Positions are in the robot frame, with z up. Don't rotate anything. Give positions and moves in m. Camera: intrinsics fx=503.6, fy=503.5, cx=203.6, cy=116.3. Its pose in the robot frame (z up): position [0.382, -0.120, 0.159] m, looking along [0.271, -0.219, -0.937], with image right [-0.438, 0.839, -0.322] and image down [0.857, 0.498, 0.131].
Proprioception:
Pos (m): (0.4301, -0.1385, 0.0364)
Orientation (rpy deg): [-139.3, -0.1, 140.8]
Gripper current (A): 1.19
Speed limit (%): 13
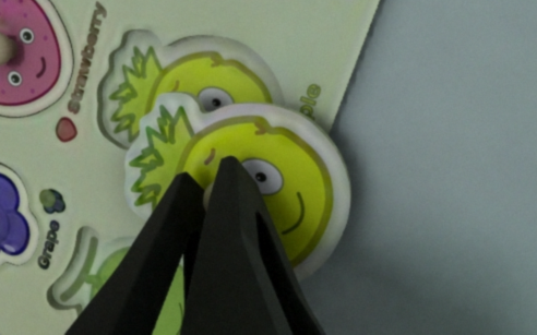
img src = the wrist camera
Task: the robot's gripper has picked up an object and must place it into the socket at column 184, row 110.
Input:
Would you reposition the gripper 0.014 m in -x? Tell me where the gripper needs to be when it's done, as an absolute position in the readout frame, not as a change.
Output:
(0.4161, -0.1385, 0.0364)
